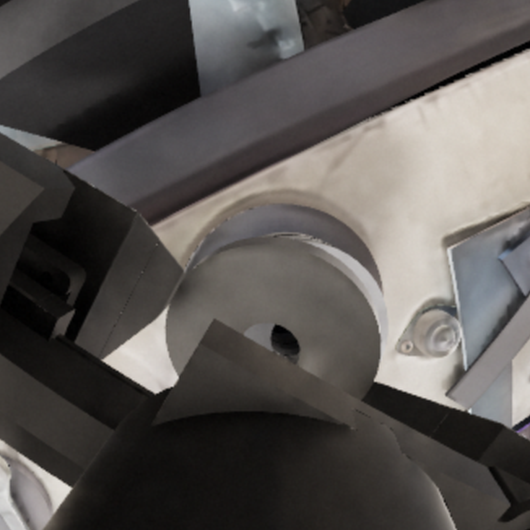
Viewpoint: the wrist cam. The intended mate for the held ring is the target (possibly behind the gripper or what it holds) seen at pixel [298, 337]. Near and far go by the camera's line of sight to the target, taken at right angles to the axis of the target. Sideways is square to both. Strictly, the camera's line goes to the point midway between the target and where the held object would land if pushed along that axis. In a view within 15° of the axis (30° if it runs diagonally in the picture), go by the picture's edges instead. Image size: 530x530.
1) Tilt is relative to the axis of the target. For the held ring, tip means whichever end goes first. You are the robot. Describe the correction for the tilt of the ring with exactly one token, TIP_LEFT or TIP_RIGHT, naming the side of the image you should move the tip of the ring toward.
TIP_LEFT
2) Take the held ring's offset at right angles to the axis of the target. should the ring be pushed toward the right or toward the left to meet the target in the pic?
toward the right
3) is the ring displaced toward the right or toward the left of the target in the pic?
toward the left
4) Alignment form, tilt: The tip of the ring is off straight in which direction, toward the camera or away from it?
The tip is off straight by 3° toward the camera.
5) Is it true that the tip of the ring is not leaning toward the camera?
No
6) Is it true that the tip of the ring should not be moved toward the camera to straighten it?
Yes
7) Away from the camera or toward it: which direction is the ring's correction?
Away from the camera.
